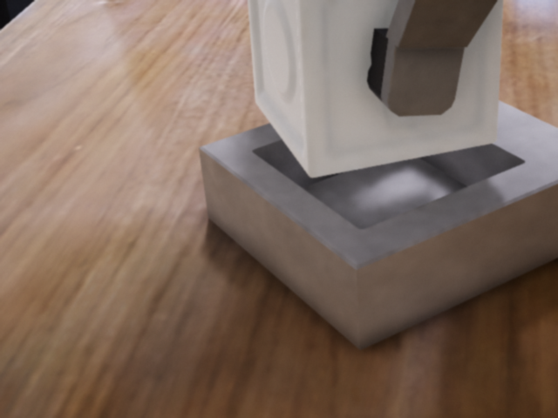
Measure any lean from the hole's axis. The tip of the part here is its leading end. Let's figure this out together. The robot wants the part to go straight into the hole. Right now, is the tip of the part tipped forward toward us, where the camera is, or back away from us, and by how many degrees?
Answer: Forward toward us, 2 degrees.
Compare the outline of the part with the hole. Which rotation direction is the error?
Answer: Clockwise
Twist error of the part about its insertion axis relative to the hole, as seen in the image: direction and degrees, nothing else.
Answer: clockwise 15°
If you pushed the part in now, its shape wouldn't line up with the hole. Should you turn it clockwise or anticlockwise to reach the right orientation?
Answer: Turn it anticlockwise.
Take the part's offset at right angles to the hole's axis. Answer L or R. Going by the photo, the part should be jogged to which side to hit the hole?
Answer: R
